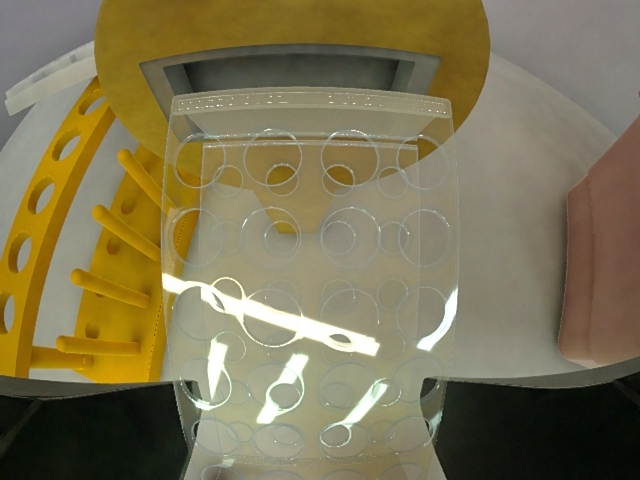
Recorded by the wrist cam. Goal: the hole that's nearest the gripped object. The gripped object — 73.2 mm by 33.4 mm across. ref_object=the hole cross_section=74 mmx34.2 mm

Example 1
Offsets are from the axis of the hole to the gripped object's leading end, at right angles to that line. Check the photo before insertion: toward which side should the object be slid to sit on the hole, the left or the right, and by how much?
The left, 7.3 mm
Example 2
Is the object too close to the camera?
Yes.
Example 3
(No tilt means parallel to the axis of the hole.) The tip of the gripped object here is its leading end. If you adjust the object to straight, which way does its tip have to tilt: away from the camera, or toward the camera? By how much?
Away from the camera, 20 degrees
